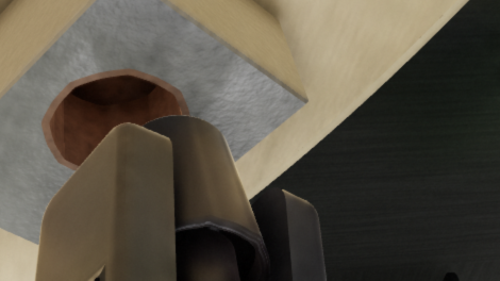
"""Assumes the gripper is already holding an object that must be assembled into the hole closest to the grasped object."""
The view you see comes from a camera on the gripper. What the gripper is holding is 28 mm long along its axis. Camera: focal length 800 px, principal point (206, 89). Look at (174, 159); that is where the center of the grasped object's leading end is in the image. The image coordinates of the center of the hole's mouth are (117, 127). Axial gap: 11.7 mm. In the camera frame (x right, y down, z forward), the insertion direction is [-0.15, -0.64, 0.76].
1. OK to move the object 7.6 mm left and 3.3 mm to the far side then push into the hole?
No. Swing the object's rear end 7 degrees to the far side, pivoting on its leading end. Then make that move, and guide it straight in.
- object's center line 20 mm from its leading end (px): (192, 263)
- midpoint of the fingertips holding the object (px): (178, 204)
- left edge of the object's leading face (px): (117, 167)
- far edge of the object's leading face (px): (178, 202)
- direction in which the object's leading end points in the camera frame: [-0.14, -0.55, 0.83]
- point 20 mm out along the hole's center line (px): (127, 227)
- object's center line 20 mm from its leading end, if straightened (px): (193, 275)
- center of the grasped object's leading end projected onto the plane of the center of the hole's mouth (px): (165, 105)
